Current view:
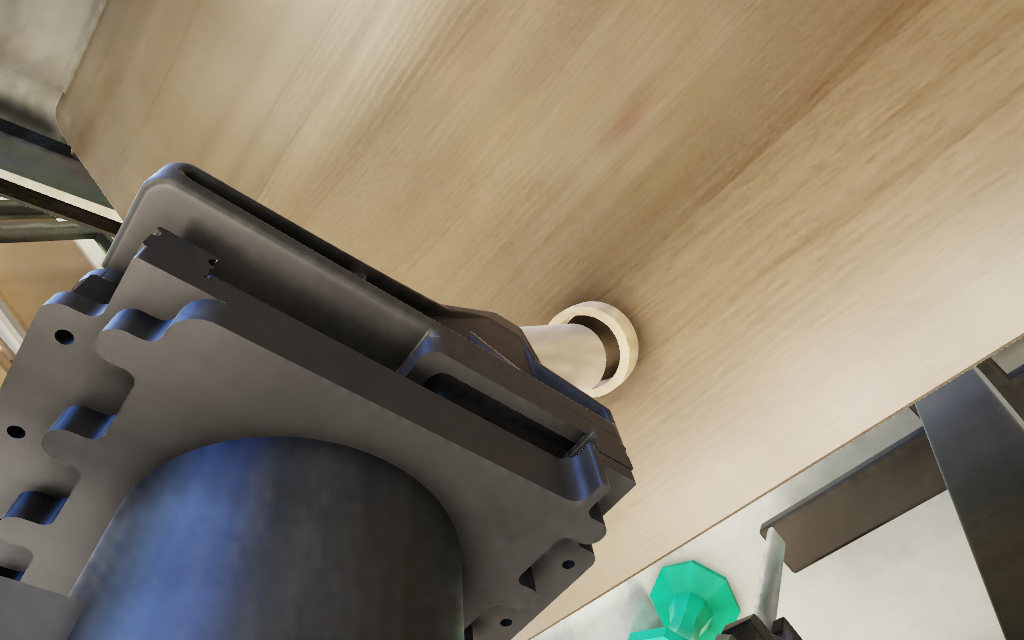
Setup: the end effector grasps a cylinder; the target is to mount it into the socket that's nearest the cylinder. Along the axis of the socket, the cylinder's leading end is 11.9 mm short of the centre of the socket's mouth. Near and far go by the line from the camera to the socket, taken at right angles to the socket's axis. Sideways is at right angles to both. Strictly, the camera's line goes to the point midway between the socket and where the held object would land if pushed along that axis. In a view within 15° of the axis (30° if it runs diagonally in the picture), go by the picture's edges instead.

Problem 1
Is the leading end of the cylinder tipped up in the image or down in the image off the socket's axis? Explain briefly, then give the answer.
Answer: Leading end at [573, 358]
20 mm back along its center line: [553, 362]
If it were straight, that would be at [554, 370]
The difference has a component of 7.4 px up in the image
At about 2.58 px/mm, that's 7.4 / 2.58 = 2.9 mm
Its tail end leans asin(2.9 / 20) = 8° that way, so its leading end points down in the image
Answer: down
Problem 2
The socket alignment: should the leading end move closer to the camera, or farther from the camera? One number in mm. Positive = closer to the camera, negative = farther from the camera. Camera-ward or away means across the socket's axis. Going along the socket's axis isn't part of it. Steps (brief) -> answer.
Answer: Leading end at [573, 358], socket at [583, 352]
Gap along the axis ≈ 11.9 mm
Pushed straight in, it lands at [583, 352]
Its miss has a component of 0.3 px farther from the camera
Scale that way ≈ 2.11 px/mm
Offset = 0.3 / 2.11 = 0.1 mm
Answer: 0.1
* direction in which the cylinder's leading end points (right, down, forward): [0.48, -0.02, 0.88]
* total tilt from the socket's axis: 9°
